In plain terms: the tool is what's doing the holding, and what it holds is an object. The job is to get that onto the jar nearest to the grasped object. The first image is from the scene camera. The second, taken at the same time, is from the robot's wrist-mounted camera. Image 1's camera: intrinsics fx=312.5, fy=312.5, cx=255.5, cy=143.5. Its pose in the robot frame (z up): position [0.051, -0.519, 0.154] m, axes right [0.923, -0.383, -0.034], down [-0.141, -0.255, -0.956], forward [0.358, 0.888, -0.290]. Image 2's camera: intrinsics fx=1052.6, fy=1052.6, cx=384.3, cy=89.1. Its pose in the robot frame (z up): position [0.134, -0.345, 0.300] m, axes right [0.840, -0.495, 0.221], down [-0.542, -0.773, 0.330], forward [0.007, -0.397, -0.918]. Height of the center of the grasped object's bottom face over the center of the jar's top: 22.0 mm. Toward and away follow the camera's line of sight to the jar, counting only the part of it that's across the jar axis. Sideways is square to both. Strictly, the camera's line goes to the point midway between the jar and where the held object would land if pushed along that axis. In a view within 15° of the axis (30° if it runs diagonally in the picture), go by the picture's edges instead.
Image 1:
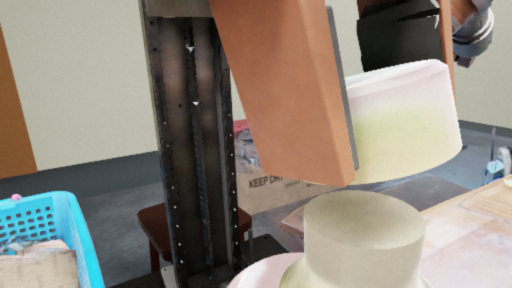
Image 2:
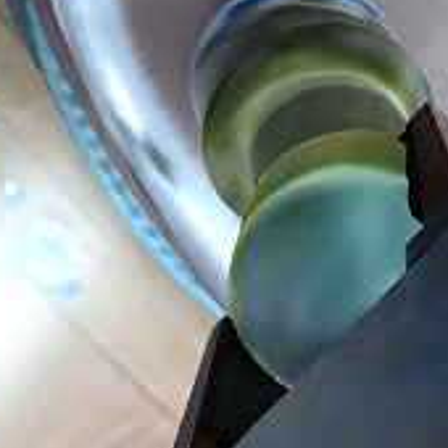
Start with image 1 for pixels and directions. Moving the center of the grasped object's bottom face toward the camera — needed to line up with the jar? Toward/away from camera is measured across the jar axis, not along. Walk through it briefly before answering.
Image 1: leading end at (367, 153), jar at (361, 214)
Image 2: leading end at (366, 245), jar at (344, 189)
Let g be the gap along the axis, d the offset away from image 1's camera, and s the offset to the right in image 1
s ≈ 0.4 mm
In image 1 it looks 18.4 mm out along the axis: 0.88 g + 0.48 d = 18.4
In image 2 it looks 11.5 mm out along the axis: 0.46 g - 0.75 d + 0.48 s = 11.5
Solving: g = 21.8 mm, d = -1.7 mm
Answer: no
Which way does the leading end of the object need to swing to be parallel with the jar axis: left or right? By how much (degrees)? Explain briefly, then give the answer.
Leading end at (367, 153)
20 mm back along its center line: (354, 89)
If it were straight, that would be at (372, 87)
The difference has a component of 18.2 px left
At about 3.62 px/mm, that's 18.2 / 3.62 = 5.0 mm
Its back end leans asin(5.0 / 20) = 14° that way, so its leading end points right
Answer: left, 14°
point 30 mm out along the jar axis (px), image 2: (375, 256)
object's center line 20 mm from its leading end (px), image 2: (361, 293)
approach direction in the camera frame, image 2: [-0.22, -0.33, 0.92]
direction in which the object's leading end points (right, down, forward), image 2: [0.02, -0.28, 0.96]
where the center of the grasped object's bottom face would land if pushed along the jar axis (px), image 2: (345, 197)
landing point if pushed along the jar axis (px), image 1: (363, 217)
